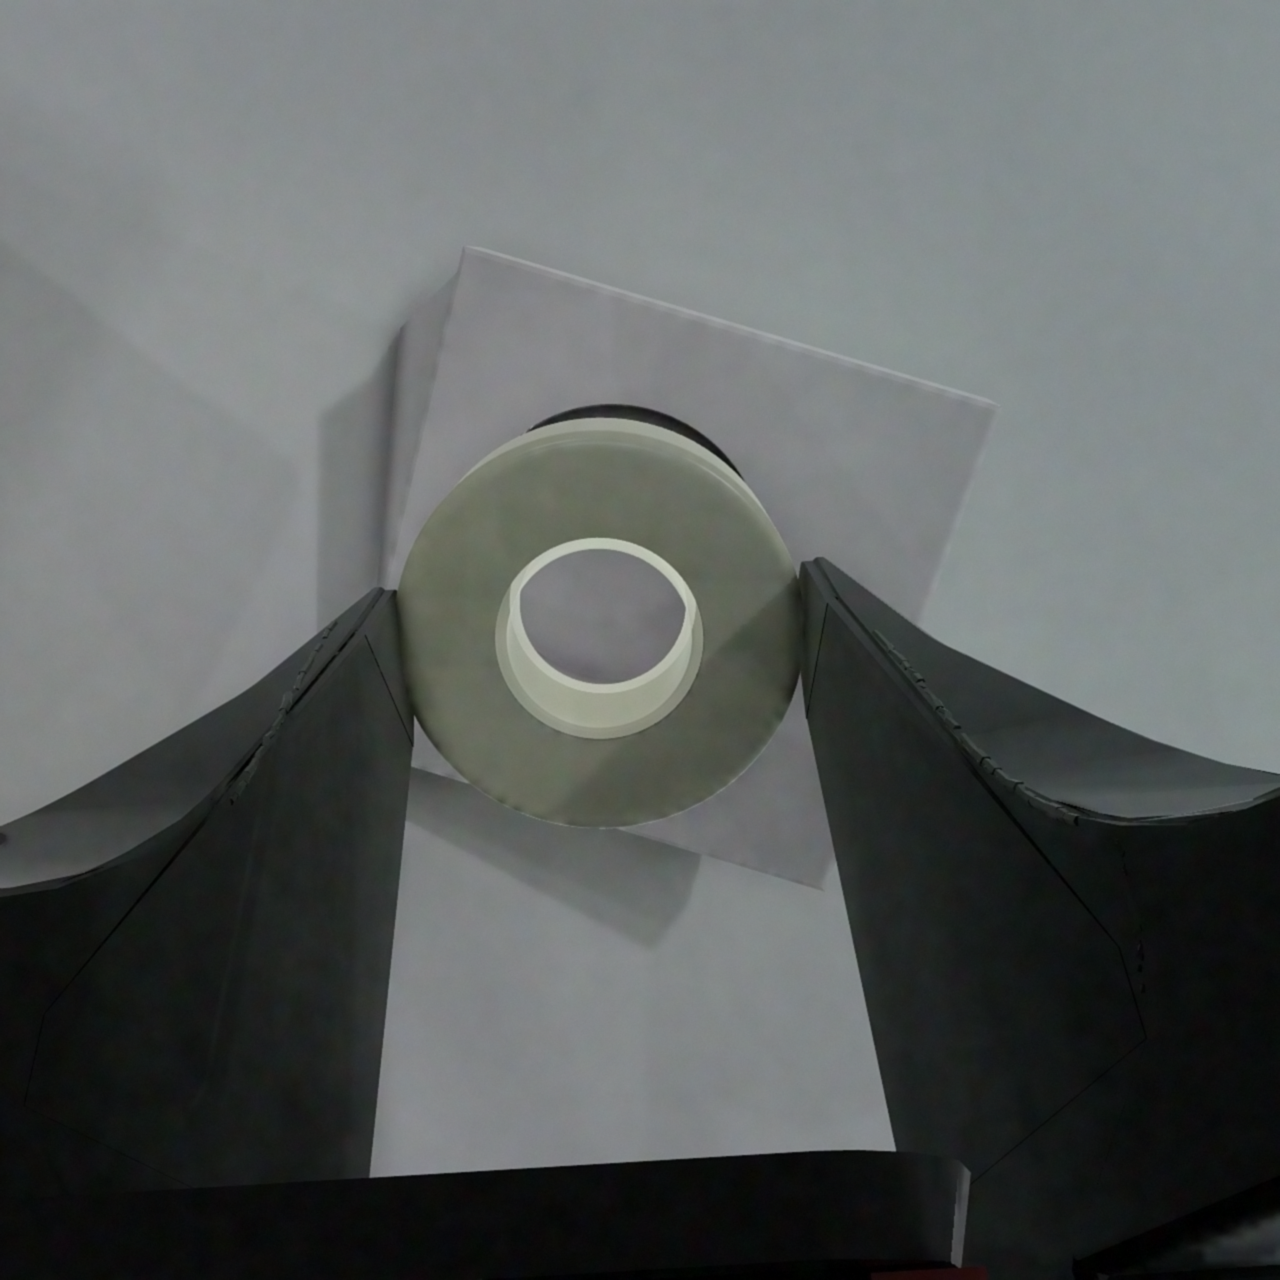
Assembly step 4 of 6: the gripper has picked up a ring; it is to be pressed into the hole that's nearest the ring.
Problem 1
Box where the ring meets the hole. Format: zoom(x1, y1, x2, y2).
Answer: zoom(380, 150, 1110, 880)
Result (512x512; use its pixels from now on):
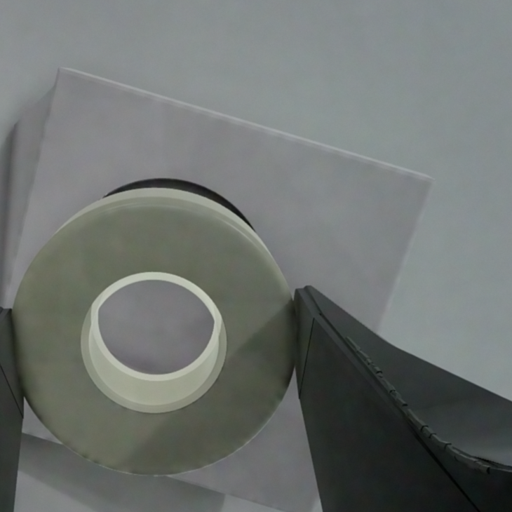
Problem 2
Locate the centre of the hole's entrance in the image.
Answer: (163, 284)
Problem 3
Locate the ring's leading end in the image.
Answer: (156, 318)
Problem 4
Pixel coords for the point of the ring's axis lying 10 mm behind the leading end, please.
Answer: (154, 332)
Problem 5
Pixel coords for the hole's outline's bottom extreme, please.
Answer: (164, 384)
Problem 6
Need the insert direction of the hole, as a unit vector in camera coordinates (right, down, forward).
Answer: [0.09, -0.27, 0.96]
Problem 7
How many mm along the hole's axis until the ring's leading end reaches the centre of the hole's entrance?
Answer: Hard to tell from nearly end-on: about 43 to 66 mm. A look from the side would help.
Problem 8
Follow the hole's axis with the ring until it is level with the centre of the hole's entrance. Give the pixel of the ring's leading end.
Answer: (182, 264)
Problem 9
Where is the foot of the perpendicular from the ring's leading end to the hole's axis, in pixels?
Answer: (131, 344)
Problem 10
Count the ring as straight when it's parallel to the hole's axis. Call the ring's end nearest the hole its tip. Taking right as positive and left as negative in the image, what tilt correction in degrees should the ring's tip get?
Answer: 6°
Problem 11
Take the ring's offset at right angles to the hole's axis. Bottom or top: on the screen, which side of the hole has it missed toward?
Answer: top
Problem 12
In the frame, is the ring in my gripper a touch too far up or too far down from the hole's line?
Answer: up
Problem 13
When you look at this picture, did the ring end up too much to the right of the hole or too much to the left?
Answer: right
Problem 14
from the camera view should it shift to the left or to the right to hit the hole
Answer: to the left
